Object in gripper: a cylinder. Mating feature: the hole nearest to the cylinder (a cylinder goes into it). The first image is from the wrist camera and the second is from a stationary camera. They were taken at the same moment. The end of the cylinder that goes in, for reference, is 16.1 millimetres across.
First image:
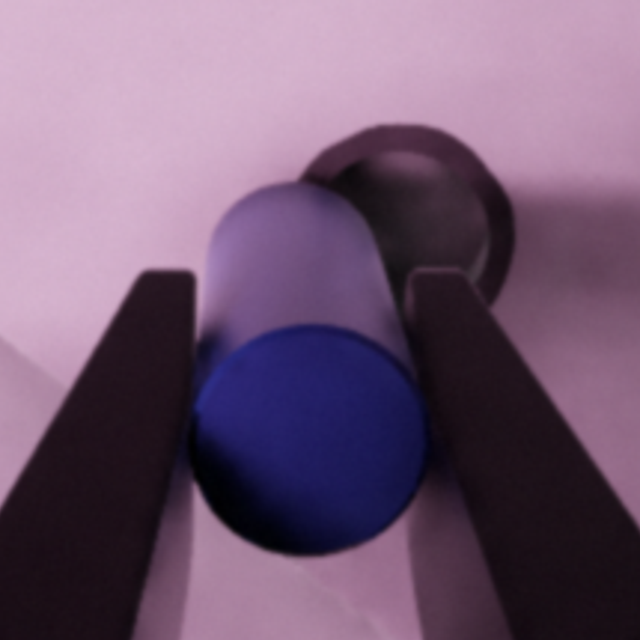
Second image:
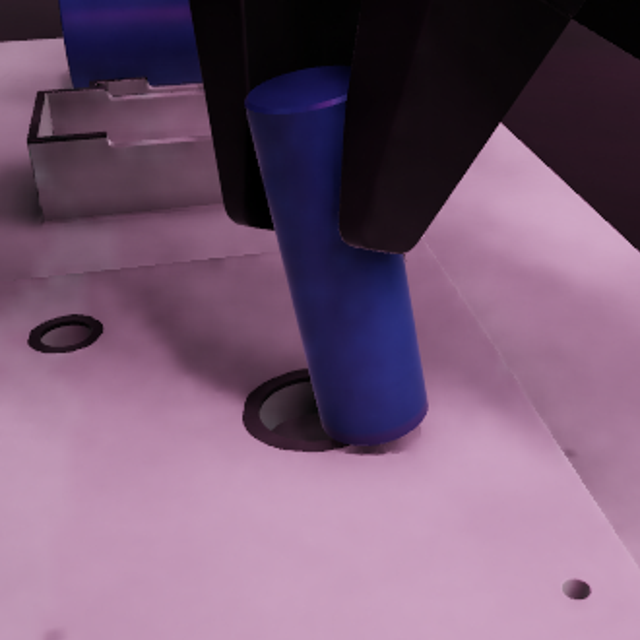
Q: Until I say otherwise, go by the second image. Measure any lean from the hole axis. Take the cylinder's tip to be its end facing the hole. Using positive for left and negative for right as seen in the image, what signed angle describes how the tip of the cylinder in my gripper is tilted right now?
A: -9.0°

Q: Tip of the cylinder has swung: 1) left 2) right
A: 2

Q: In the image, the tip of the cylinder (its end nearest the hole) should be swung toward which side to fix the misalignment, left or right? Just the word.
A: left

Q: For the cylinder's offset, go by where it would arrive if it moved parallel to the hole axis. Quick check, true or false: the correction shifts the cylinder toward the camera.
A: False

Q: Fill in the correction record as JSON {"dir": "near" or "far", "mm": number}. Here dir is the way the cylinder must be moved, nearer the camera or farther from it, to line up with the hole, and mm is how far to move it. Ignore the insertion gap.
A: {"dir": "far", "mm": 5}

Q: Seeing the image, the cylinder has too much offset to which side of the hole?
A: The right

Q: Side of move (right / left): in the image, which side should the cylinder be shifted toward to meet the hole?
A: Left

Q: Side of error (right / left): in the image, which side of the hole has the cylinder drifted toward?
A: Right
